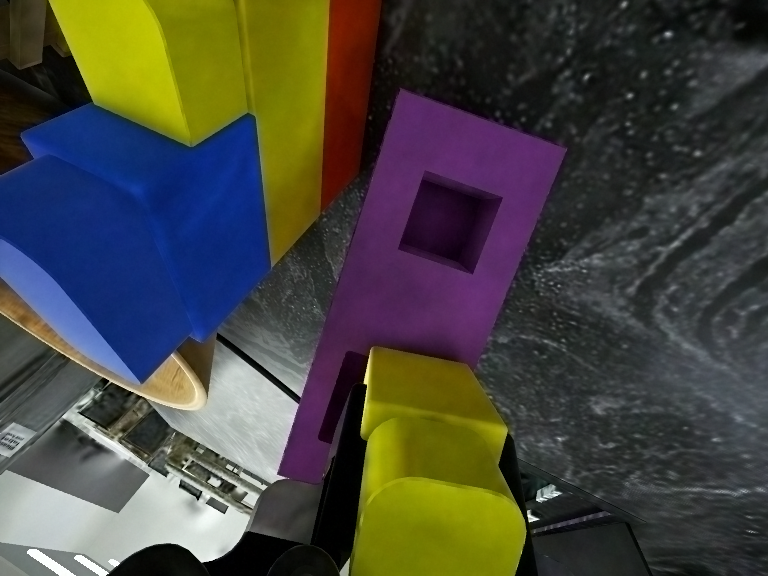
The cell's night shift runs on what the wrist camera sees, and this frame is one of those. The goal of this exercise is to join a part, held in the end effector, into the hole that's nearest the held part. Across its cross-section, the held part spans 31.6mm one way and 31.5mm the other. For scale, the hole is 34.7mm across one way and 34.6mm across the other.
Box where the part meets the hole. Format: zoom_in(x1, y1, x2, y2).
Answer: zoom_in(220, 116, 680, 576)
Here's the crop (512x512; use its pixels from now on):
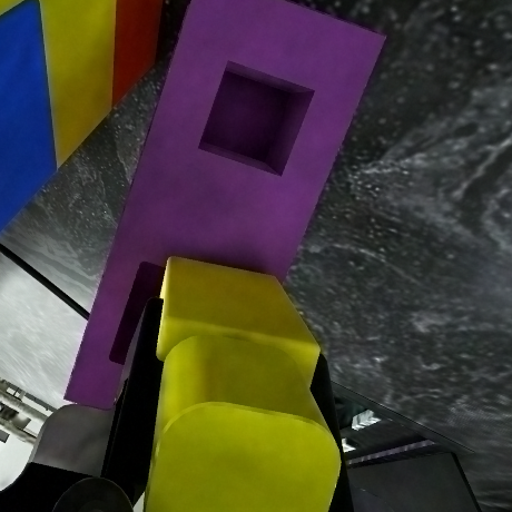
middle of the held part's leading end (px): (211, 317)
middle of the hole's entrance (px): (178, 328)
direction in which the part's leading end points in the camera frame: [-0.01, -0.16, 0.99]
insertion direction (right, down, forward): [0.03, -0.20, 0.98]
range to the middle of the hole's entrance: 13.4 cm
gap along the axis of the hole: 4.7 mm
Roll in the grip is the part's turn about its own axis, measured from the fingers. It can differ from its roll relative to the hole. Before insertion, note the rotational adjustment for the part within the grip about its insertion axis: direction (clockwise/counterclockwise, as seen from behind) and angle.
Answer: Clockwise, 9°
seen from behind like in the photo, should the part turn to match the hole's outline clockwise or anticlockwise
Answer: clockwise
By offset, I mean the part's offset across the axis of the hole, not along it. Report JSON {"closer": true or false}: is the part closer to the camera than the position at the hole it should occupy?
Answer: {"closer": true}
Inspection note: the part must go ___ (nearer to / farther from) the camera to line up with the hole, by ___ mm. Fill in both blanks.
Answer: Farther from, 6.5 mm
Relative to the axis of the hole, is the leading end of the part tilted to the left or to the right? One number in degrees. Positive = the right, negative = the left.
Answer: -2
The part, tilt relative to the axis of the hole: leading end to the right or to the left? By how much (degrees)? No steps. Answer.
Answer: left, 2 degrees
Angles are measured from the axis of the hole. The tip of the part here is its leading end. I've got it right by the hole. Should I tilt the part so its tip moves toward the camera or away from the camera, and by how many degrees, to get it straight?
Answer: Tip toward the camera, 2°
